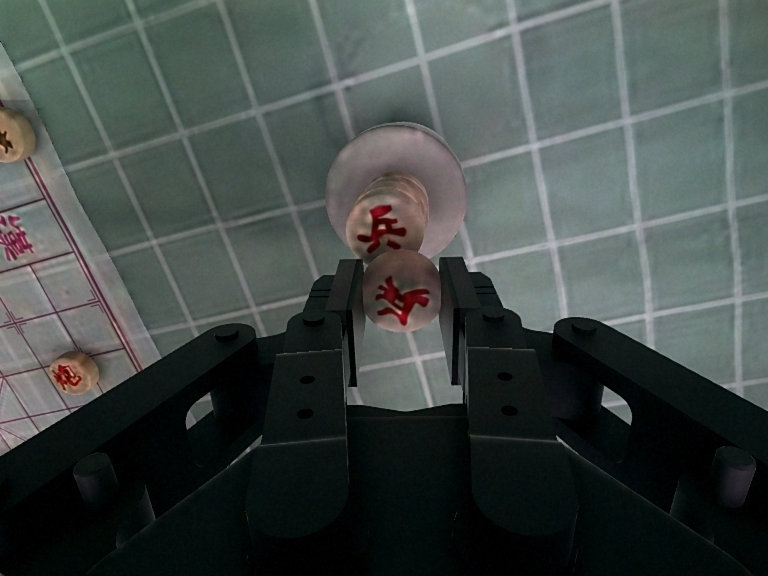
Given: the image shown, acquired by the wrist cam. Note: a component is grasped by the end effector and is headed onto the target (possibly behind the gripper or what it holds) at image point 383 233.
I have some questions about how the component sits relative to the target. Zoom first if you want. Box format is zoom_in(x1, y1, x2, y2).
zoom_in(290, 150, 570, 430)
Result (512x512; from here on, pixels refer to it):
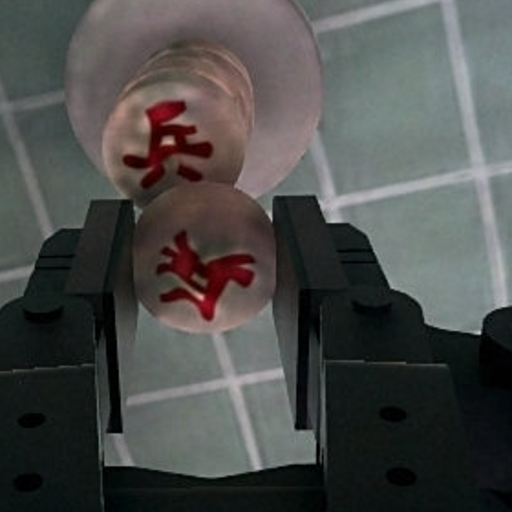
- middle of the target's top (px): [171, 153]
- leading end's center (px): [203, 244]
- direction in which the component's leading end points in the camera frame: [0.02, -0.49, 0.87]
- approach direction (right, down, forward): [0.11, -0.39, 0.92]
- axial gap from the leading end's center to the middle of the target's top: 5 mm
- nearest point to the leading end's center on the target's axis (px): [167, 162]
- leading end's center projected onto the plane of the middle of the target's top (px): [206, 233]
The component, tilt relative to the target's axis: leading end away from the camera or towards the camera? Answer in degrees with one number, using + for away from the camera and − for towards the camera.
-5
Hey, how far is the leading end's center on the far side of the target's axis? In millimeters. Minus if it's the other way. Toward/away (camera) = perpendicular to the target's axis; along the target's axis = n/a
13
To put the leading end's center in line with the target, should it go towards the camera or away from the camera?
towards
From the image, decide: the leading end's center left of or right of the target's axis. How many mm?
10 mm right
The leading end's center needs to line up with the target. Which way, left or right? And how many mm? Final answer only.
10 mm left
